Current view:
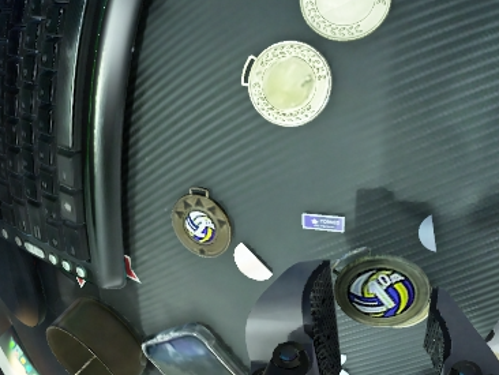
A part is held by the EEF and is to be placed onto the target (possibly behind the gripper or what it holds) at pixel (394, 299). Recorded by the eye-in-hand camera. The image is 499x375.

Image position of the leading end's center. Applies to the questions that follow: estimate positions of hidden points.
(379, 289)

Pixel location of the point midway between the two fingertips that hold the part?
(382, 292)

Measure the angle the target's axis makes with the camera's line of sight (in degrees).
39°

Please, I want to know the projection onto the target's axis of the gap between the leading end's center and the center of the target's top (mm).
30.4 mm

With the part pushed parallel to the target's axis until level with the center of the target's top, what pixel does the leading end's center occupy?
(382, 251)

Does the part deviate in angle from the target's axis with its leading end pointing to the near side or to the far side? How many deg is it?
near side, 5°

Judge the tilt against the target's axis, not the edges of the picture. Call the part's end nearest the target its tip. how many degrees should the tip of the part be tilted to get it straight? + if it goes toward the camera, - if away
-5°

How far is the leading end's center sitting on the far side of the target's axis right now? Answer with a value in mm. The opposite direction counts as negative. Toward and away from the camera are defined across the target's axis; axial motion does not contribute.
-29.5

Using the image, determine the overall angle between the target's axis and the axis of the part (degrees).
5°
